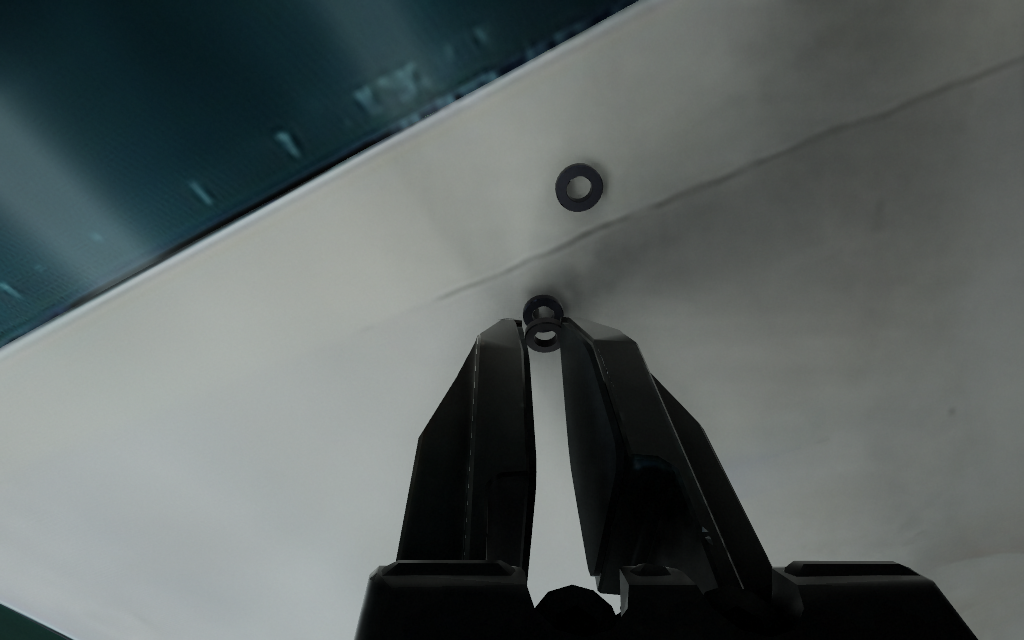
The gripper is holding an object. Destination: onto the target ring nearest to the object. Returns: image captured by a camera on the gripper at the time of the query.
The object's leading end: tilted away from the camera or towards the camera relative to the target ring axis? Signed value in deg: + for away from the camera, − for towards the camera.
-9
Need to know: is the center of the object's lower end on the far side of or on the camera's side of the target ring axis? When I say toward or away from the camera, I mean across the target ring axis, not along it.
Far side
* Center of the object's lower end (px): [545, 332]
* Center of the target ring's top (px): [543, 316]
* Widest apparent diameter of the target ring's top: 41 px
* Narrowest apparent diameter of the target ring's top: 34 px
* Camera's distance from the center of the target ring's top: 11.2 cm
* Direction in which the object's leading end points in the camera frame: [-0.01, -0.66, 0.75]
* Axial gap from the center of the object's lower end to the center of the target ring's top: 0.4 cm
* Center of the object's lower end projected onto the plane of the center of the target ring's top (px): [544, 323]
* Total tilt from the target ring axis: 9°
